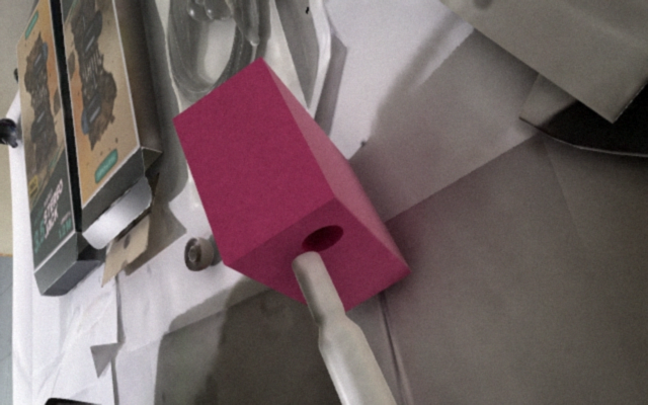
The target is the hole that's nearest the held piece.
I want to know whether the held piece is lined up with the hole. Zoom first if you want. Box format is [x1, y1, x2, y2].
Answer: [200, 185, 420, 405]
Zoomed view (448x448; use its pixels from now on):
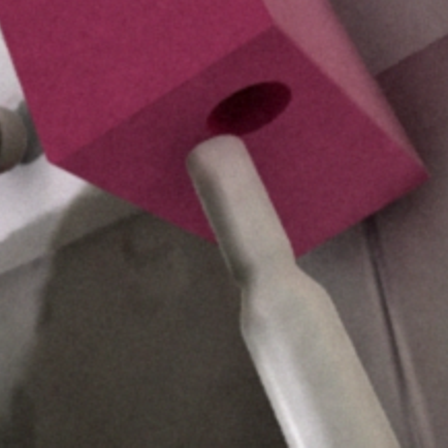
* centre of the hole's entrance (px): [248, 110]
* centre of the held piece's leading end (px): [212, 150]
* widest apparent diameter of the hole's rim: 93 px
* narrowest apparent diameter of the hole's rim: 43 px
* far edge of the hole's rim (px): [257, 130]
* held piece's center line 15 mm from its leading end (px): [271, 283]
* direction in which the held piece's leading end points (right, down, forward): [-0.38, -0.76, 0.53]
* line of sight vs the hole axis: 62°
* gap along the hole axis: 2.5 mm
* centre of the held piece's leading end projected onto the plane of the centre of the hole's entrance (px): [203, 130]

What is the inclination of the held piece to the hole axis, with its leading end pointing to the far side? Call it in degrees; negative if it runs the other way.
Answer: +1
